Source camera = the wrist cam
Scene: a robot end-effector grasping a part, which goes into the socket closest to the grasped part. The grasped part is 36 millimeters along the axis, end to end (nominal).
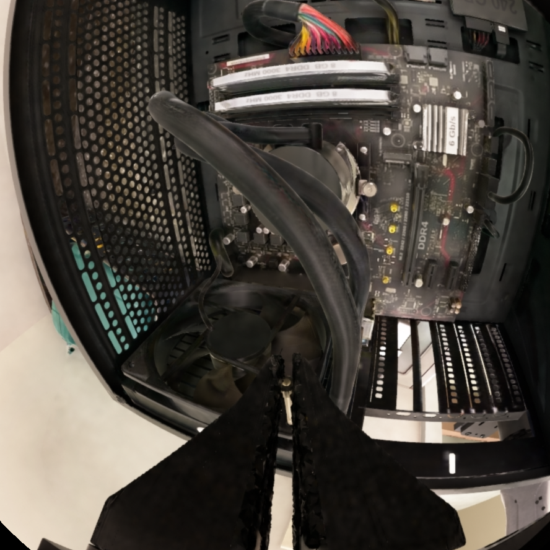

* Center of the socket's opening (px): (290, 423)
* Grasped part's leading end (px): (291, 422)
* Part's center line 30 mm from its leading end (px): (287, 390)
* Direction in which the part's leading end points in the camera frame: [0.07, 0.88, 0.48]
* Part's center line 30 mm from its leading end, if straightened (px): (288, 386)
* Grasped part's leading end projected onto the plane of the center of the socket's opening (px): (291, 423)
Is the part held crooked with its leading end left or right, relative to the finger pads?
Right
